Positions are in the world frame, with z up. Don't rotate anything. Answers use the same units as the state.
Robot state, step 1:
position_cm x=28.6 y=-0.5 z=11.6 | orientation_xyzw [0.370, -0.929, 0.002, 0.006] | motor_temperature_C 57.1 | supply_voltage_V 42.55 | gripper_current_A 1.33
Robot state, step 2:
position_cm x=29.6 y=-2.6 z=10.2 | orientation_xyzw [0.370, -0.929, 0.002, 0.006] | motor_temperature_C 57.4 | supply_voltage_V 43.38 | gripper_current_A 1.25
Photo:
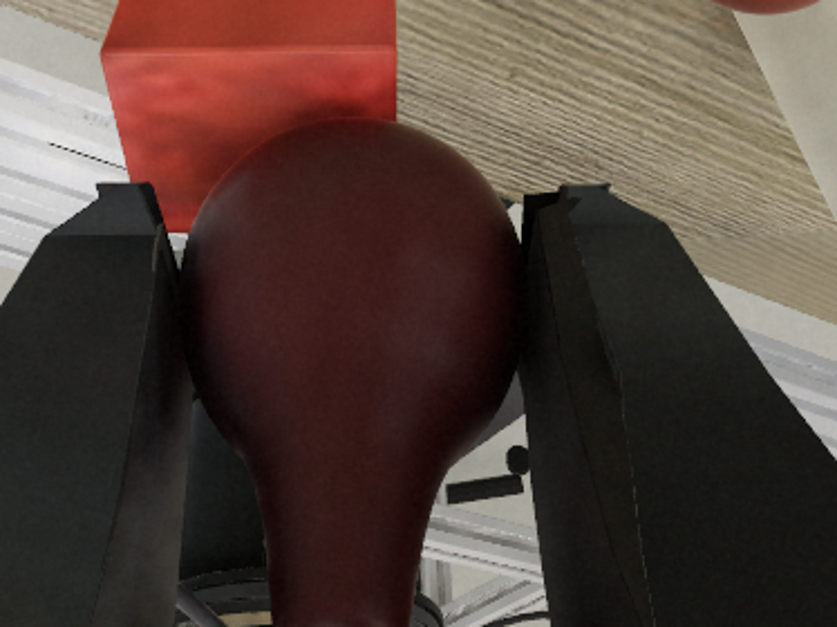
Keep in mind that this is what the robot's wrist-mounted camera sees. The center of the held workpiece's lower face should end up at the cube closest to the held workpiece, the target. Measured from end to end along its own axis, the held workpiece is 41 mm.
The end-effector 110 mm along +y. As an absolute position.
x=29.6 y=8.4 z=10.2
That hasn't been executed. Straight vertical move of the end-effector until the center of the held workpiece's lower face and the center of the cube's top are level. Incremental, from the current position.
x=0.0 y=0.0 z=-0.5
